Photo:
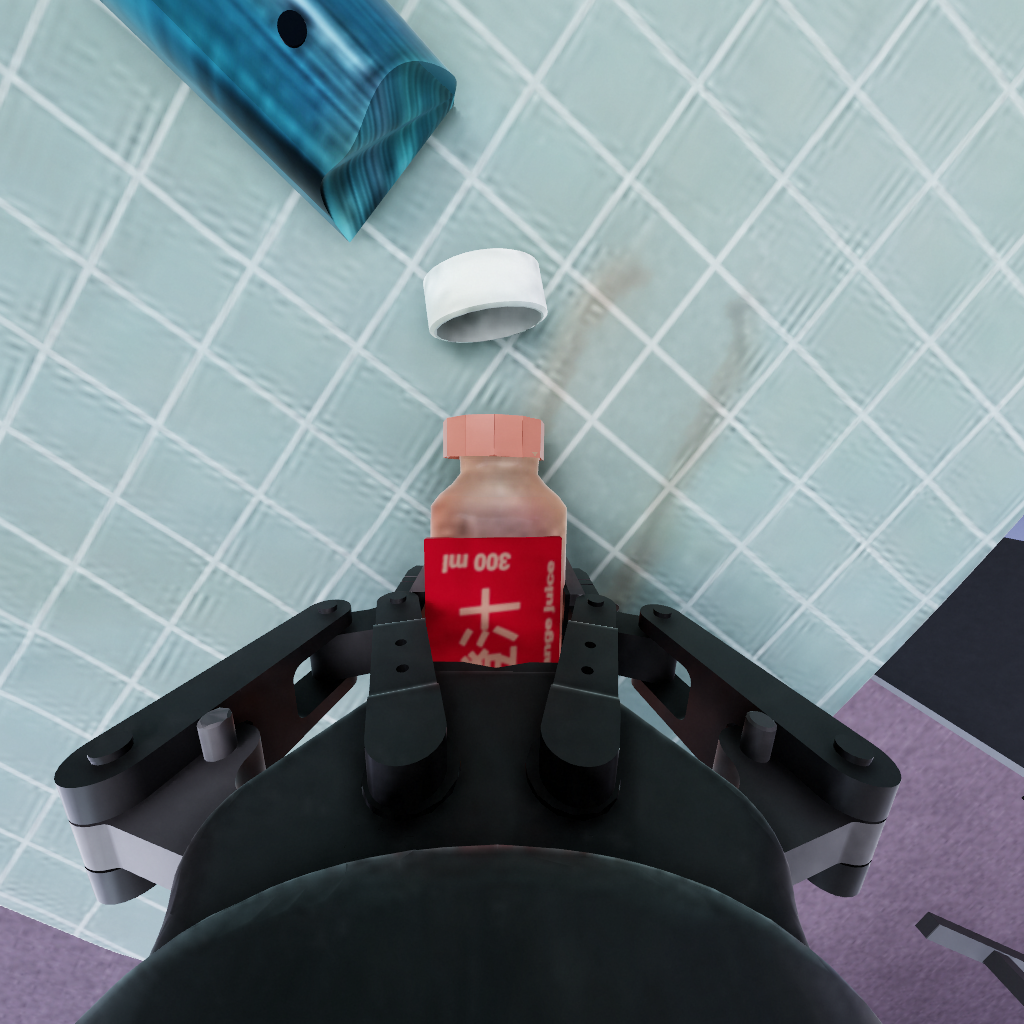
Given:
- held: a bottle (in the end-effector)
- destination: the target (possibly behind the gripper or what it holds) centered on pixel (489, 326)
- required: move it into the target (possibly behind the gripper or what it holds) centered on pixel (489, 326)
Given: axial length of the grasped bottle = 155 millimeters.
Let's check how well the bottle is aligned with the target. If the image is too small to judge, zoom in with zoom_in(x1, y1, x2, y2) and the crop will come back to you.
zoom_in(280, 260, 820, 800)
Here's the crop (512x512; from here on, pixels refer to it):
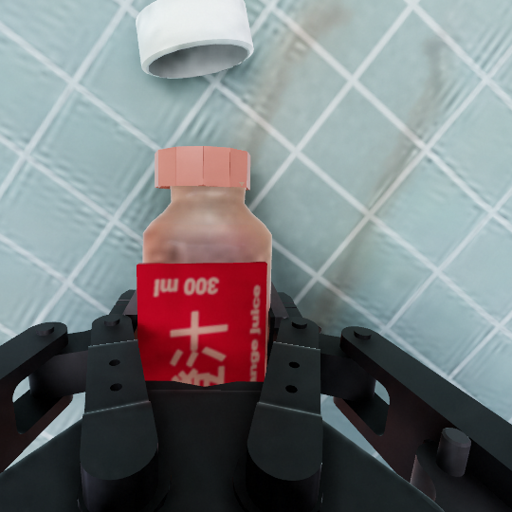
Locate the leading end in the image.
(203, 154)
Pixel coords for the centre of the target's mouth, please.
(198, 62)
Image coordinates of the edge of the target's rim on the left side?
(148, 71)
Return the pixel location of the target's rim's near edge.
(196, 45)
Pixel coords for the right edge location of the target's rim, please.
(248, 54)
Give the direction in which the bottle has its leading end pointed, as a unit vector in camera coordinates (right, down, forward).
[0.02, -1.00, -0.09]
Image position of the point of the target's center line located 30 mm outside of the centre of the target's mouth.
(211, 144)
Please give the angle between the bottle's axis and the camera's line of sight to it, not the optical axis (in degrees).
81°
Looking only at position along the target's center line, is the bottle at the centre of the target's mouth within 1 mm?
No
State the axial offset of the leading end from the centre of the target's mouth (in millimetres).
33.4 mm
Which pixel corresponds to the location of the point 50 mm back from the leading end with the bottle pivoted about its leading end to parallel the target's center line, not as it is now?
(224, 278)
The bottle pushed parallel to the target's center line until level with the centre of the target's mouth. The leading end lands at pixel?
(187, 60)
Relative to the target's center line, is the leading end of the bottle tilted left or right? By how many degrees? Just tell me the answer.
Right, 10°
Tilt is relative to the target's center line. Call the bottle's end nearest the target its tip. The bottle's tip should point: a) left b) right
a
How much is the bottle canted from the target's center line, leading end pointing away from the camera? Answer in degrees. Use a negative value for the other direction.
+7
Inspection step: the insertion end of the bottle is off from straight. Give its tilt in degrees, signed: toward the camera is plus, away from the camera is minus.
-7°
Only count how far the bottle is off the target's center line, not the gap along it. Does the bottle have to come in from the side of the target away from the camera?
No
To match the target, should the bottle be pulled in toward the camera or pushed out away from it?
Pushed out
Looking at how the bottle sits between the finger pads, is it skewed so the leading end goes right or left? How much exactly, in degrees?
Left, 1°
